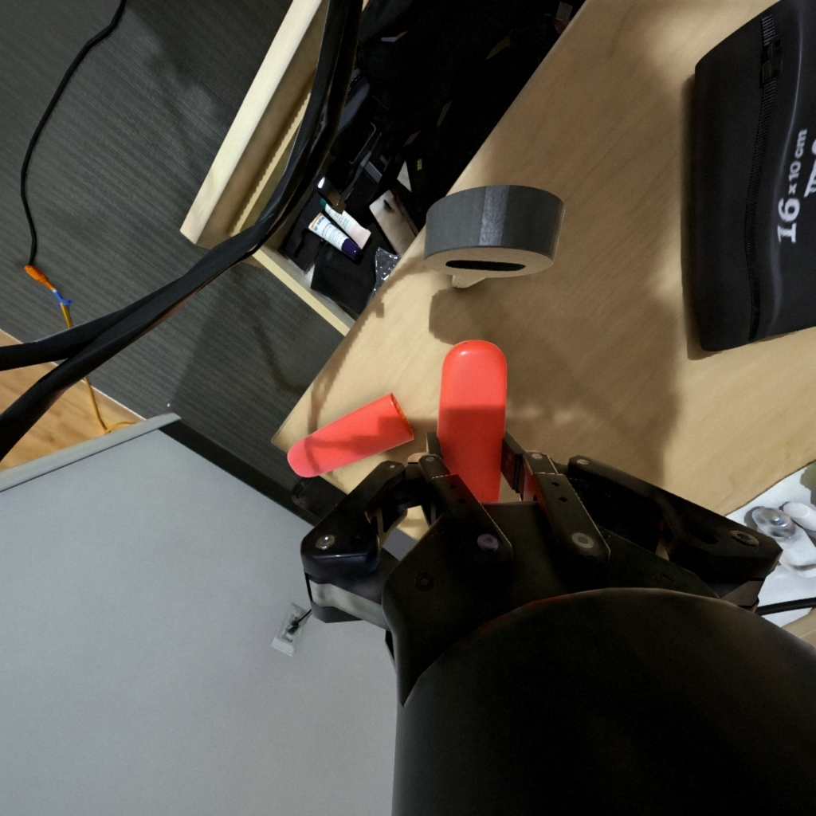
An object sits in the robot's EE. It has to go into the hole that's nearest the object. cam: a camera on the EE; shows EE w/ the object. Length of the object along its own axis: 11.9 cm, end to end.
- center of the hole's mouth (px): (484, 266)
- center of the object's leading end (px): (474, 340)
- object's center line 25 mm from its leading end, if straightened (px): (468, 384)
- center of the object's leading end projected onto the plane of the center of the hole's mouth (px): (484, 271)
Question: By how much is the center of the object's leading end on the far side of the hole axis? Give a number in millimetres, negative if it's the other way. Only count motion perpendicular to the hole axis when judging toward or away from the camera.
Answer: 12
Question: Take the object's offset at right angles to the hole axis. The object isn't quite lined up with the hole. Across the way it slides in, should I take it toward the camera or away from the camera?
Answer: toward
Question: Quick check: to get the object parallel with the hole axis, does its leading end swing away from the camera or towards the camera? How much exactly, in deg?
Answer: 0°
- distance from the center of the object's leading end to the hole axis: 12 mm
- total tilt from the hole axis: 5°
